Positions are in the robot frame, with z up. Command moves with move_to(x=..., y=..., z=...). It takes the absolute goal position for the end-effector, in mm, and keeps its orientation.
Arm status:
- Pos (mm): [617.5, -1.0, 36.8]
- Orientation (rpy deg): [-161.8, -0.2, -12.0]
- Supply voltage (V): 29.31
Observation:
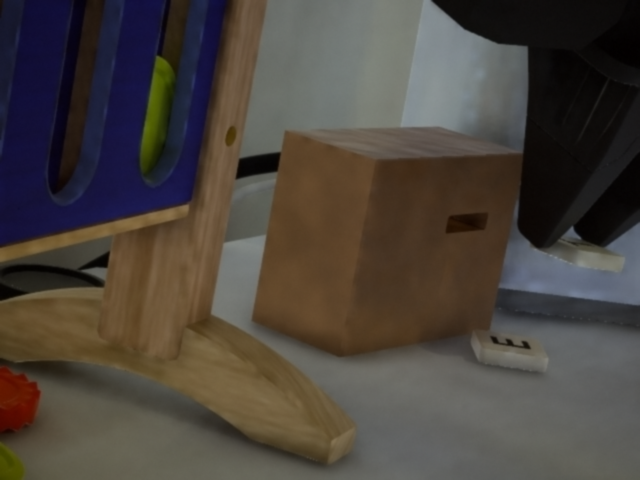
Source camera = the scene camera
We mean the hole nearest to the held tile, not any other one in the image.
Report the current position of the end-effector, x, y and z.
[617.5, -1.0, 36.8]
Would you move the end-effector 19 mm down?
move_to(x=617.5, y=-1.0, z=17.8)
